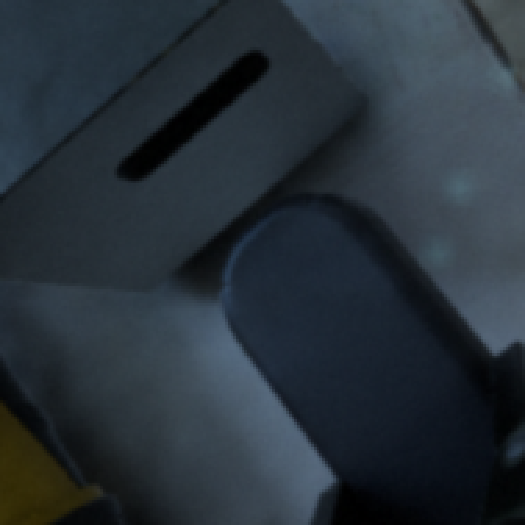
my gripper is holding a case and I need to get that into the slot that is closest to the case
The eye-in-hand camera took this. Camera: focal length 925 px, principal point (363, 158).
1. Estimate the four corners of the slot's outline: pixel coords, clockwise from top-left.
(107, 173), (253, 45), (275, 65), (139, 184)

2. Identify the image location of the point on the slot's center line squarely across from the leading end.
(265, 208)

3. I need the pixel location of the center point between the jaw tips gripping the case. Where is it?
(453, 452)

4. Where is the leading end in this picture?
(260, 219)

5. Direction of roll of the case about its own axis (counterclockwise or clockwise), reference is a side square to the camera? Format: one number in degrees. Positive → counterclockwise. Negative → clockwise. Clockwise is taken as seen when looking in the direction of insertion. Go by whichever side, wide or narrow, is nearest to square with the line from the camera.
+25

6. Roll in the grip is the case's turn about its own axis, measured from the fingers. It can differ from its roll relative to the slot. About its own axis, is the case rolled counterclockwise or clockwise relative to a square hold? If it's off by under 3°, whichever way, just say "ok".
counterclockwise

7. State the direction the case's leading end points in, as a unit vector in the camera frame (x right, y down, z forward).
[-0.61, -0.74, 0.26]

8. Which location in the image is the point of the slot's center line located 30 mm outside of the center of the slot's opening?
(280, 228)

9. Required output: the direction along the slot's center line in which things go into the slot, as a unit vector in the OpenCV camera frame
[-0.62, -0.74, 0.28]

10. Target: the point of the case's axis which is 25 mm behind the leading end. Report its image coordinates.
(336, 317)

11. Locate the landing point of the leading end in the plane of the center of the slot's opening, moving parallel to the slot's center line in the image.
(191, 129)

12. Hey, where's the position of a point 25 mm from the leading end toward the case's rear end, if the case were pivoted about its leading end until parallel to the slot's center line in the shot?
(336, 316)

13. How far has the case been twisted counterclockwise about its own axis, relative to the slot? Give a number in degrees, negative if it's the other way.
+14

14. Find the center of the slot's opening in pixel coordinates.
(194, 117)
